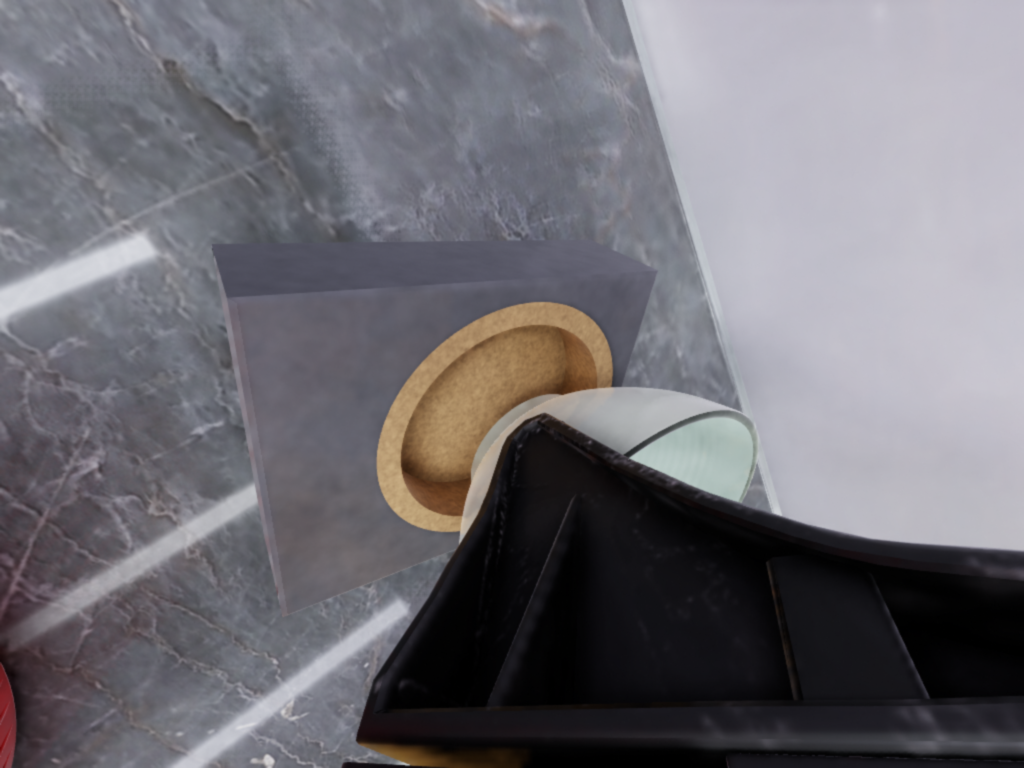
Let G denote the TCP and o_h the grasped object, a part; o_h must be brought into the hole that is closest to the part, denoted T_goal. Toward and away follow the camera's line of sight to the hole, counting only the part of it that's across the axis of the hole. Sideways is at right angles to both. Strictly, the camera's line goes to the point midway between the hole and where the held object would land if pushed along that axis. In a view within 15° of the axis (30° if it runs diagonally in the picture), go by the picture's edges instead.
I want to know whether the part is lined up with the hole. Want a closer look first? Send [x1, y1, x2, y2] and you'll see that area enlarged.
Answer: [230, 210, 670, 650]
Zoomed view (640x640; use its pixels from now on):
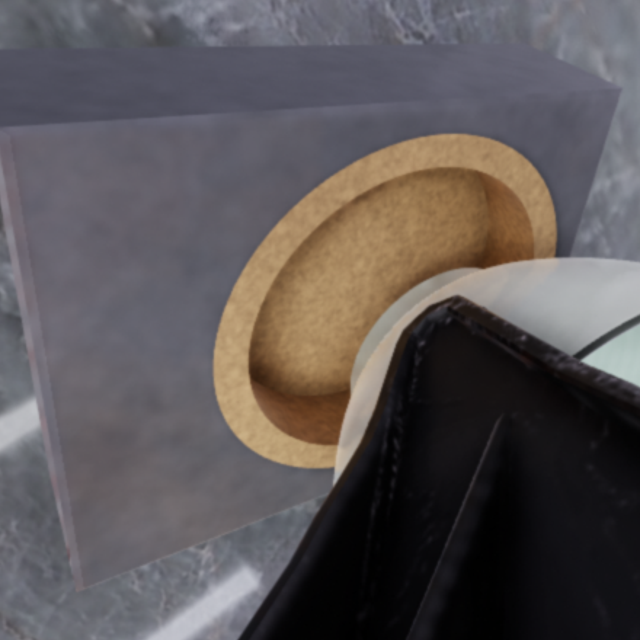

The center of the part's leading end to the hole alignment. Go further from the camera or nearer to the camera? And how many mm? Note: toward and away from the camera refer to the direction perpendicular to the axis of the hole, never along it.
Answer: 16.8 mm nearer

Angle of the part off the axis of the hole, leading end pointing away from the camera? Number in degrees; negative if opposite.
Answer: 0
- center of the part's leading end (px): (436,351)
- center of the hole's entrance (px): (406,318)
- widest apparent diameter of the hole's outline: 335 px
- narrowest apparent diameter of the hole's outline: 216 px
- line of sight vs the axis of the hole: 50°
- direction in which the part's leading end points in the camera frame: [-0.53, -0.50, 0.69]
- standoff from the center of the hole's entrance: 2.1 mm
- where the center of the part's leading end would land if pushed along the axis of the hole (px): (432,346)
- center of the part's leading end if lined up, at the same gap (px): (410,323)
